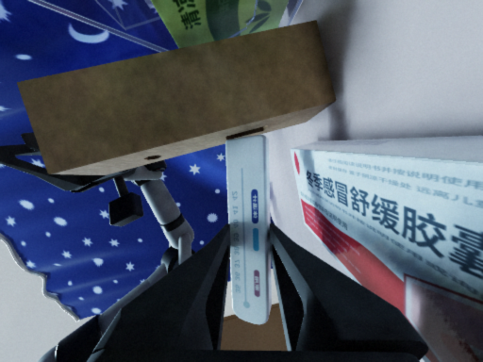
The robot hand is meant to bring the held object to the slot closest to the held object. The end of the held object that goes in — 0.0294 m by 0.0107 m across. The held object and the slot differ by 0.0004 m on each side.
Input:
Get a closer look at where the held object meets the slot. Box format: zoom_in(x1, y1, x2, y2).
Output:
zoom_in(140, 80, 370, 310)
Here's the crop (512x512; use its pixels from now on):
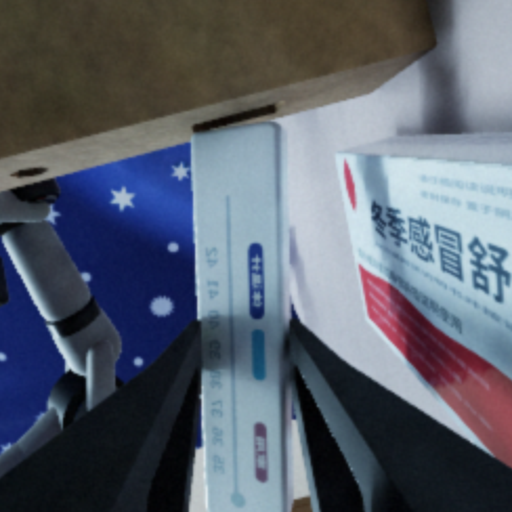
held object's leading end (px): (239, 126)
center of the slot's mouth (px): (237, 118)
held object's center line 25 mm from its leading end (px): (241, 207)
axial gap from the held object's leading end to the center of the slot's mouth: 3.5 mm
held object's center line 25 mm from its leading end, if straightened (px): (260, 204)
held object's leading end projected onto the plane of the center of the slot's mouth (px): (236, 115)
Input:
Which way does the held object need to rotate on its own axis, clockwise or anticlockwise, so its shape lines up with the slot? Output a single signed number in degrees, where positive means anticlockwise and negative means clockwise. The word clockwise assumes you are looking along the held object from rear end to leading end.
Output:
-28
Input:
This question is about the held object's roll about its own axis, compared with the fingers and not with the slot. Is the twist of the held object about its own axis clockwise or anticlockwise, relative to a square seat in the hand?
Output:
anticlockwise
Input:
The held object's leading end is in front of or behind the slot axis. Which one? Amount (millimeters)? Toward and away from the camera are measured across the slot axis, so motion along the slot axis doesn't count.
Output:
Can't tell exactly from this view: probably between 9.0 mm in front and 2.0 mm behind. I'd look again from closer, or from another side.
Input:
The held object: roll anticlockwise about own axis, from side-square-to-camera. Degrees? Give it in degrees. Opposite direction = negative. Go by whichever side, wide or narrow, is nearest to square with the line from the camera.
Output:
20
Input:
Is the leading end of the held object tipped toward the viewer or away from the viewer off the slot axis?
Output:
toward
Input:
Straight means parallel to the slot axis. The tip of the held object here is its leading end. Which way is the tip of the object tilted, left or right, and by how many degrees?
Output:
Right, 14 degrees
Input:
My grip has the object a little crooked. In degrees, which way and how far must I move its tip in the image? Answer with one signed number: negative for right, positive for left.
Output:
14°
